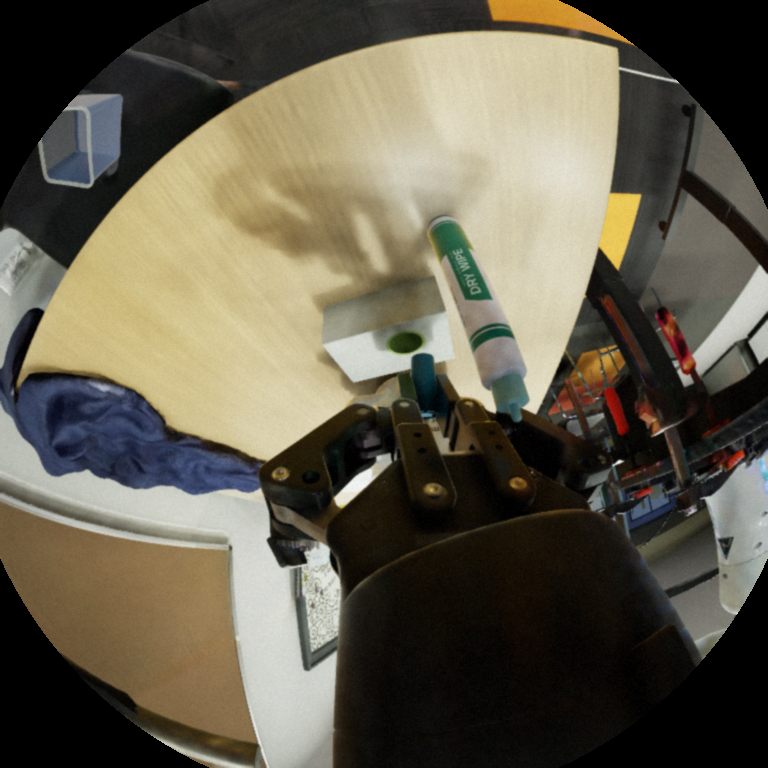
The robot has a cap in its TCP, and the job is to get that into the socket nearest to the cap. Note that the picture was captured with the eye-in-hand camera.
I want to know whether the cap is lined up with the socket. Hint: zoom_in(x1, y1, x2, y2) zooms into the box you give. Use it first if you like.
zoom_in(350, 300, 500, 450)
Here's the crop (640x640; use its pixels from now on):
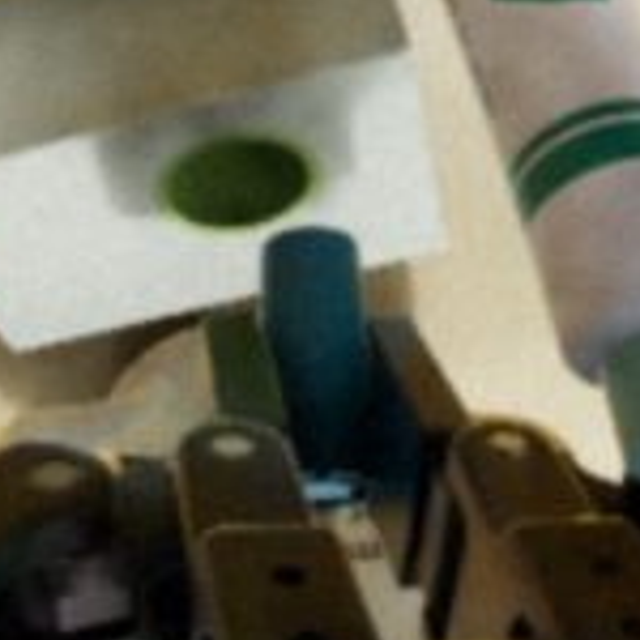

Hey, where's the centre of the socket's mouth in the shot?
[238, 186]

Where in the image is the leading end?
[309, 247]

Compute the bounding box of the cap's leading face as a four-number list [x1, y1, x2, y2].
[260, 224, 359, 268]

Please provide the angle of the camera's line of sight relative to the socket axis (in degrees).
53

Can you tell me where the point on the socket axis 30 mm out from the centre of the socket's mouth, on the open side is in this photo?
[268, 367]

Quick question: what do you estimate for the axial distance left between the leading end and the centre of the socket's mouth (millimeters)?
11

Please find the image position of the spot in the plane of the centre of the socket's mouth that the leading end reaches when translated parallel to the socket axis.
[297, 184]

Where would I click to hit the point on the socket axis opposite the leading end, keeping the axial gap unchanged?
[249, 249]

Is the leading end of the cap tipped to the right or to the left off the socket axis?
Right

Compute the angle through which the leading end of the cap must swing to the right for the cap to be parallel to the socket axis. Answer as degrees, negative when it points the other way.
-8

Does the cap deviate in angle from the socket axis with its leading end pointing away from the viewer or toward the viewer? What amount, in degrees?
7° toward

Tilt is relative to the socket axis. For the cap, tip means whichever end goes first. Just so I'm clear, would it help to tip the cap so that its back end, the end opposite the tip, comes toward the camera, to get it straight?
Yes
